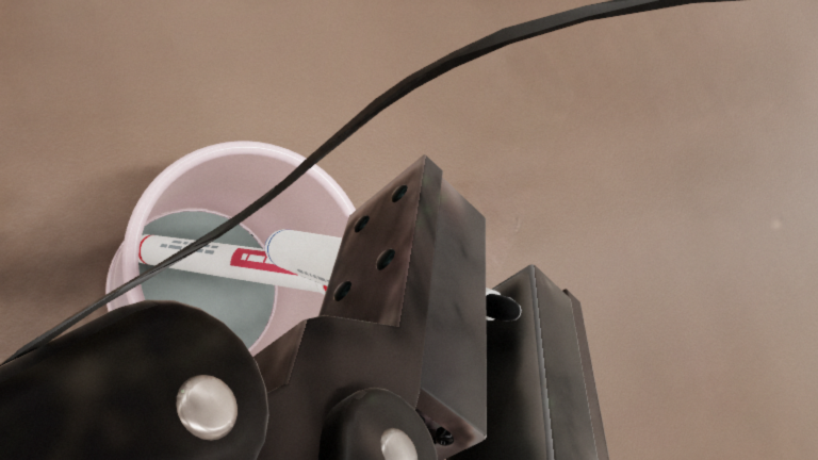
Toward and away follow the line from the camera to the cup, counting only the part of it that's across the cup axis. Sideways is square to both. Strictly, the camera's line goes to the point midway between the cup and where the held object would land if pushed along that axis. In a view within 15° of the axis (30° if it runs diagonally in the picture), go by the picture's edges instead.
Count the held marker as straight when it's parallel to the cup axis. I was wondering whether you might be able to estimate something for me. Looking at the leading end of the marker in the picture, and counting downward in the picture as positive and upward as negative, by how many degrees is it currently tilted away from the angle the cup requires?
-10°

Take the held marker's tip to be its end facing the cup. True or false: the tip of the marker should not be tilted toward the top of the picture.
True

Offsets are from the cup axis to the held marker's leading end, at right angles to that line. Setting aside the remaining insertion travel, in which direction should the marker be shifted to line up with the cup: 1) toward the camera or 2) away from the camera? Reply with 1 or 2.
1

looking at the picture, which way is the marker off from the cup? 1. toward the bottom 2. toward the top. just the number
2

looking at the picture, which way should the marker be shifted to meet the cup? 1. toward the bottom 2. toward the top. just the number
1

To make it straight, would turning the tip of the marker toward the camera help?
Yes
